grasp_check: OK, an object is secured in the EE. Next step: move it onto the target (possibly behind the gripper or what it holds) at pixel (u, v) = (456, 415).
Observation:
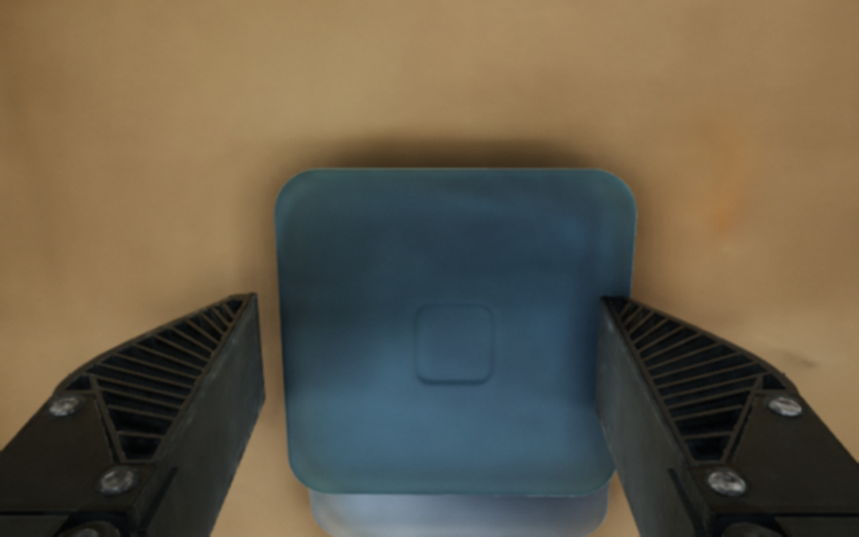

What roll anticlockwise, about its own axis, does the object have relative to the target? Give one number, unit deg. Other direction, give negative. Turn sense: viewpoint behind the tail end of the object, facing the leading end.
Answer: -1

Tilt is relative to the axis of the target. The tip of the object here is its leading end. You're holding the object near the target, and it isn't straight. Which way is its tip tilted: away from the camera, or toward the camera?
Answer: away

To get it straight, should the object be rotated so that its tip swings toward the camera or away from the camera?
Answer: Toward the camera

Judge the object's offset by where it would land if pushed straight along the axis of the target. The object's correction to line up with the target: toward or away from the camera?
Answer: Away
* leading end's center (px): (453, 339)
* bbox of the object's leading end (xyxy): [272, 167, 638, 492]
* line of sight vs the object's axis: 21°
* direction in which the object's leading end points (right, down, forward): [0.01, -0.27, 0.96]
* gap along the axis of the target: 5.7 mm
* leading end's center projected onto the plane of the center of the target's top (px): (453, 328)
